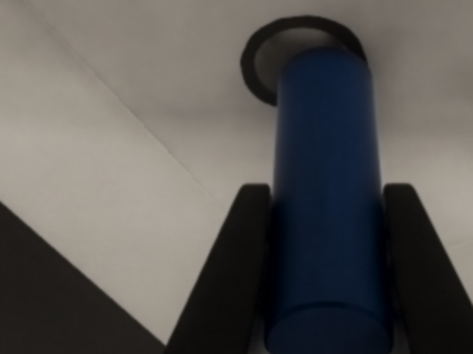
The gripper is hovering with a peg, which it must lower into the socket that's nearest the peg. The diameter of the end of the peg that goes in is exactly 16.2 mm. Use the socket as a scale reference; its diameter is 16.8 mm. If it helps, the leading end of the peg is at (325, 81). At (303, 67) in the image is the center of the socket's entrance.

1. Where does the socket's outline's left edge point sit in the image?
(253, 65)
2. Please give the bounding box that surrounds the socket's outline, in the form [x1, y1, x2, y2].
[254, 27, 353, 103]
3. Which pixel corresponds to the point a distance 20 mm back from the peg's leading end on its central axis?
(326, 166)
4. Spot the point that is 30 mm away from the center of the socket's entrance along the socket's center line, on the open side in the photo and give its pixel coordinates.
(298, 201)
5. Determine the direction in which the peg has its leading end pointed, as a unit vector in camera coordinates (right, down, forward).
[0.04, -0.56, 0.82]
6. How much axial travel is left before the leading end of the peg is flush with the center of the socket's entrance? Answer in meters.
0.0019 m
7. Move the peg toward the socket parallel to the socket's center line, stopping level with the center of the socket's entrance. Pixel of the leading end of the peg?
(325, 74)
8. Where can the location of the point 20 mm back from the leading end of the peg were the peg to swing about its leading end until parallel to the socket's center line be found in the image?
(325, 168)
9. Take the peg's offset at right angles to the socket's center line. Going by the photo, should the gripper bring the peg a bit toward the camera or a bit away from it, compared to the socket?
A bit toward the camera, 1.5 mm.
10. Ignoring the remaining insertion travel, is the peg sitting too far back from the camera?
Yes.
